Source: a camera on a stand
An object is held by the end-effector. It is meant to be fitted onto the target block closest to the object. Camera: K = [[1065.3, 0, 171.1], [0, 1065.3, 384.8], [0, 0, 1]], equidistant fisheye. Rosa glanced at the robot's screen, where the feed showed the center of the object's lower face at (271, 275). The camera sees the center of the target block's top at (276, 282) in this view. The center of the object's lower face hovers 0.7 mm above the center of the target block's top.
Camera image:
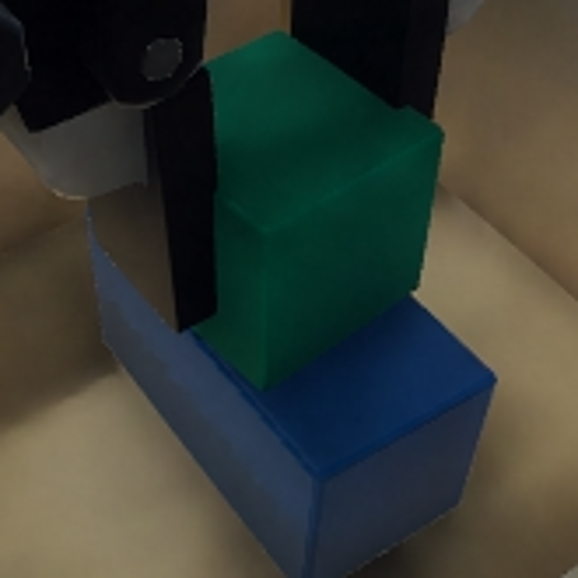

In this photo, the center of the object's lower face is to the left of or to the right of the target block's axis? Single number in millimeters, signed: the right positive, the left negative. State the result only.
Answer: -1

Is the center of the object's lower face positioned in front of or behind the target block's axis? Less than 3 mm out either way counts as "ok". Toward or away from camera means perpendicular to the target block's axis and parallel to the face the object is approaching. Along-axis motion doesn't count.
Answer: ok

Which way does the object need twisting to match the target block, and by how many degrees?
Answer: Clockwise, 7°

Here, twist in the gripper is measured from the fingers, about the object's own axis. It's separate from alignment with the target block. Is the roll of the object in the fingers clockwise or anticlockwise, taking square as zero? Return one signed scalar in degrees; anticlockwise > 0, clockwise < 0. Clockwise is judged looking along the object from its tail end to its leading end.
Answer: +5

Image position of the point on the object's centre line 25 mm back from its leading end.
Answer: (273, 132)

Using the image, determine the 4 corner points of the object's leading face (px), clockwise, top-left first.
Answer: (121, 266), (276, 177), (422, 287), (263, 396)

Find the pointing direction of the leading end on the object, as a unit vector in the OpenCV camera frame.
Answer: [0.06, 0.62, 0.78]

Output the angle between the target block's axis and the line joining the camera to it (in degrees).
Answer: 44 degrees

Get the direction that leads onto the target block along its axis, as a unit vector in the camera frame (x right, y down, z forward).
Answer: [0.06, 0.63, 0.78]

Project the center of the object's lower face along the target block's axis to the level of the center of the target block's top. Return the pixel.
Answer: (271, 279)

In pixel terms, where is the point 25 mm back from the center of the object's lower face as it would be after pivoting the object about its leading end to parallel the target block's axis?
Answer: (271, 131)

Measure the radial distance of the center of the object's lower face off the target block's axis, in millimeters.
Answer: 1 mm
